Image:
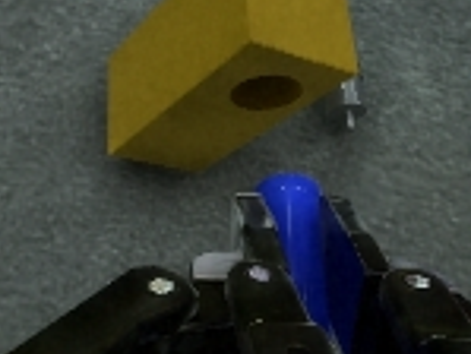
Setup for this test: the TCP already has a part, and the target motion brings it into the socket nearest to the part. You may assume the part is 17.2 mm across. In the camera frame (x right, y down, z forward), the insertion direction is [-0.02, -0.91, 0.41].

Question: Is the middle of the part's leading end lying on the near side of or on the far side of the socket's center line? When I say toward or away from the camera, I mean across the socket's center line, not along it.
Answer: Far side

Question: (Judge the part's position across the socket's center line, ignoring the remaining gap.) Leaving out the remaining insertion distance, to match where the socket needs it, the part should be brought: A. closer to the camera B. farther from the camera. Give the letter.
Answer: A

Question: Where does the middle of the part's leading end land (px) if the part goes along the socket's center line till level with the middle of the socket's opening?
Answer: (277, 104)

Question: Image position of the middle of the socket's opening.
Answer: (266, 93)

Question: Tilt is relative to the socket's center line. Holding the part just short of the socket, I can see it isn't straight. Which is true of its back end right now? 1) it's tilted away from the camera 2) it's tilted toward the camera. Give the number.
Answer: 2

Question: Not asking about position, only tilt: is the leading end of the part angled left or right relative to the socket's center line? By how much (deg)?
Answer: Right, 2°

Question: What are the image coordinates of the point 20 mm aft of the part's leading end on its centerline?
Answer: (291, 260)

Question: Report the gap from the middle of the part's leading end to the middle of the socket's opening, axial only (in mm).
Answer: 24.7 mm

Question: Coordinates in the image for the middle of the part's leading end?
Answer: (286, 189)

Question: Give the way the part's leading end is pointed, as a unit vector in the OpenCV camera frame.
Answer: [0.05, -0.83, 0.55]

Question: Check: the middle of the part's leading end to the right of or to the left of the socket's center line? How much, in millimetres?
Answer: Right, 2.7 mm

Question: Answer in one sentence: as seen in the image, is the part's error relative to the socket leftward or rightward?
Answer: Its error is rightward.

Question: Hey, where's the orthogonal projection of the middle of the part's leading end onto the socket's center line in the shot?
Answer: (274, 180)
